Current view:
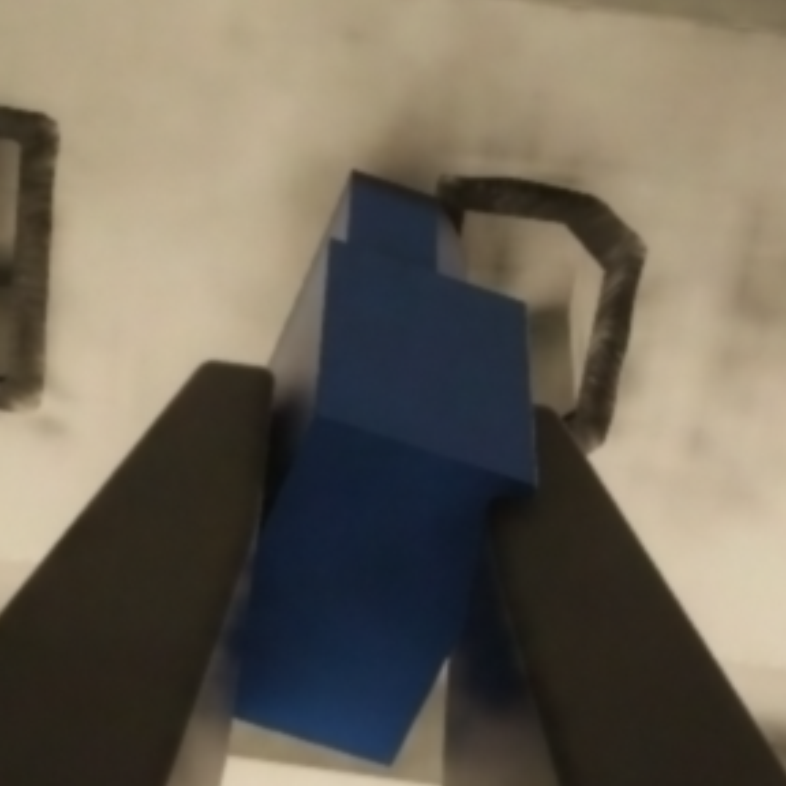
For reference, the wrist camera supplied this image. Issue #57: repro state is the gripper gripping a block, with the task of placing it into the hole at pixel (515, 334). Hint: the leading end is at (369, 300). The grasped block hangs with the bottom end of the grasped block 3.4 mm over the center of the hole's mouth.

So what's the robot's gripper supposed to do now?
Shift the block 9.2 mm right and 4.8 mm away from the camera. Then guide it straight in.
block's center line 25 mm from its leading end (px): (355, 579)
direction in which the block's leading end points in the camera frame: [0.08, -0.45, 0.89]
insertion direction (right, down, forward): [0.09, -0.45, 0.89]
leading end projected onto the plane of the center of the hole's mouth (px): (371, 269)
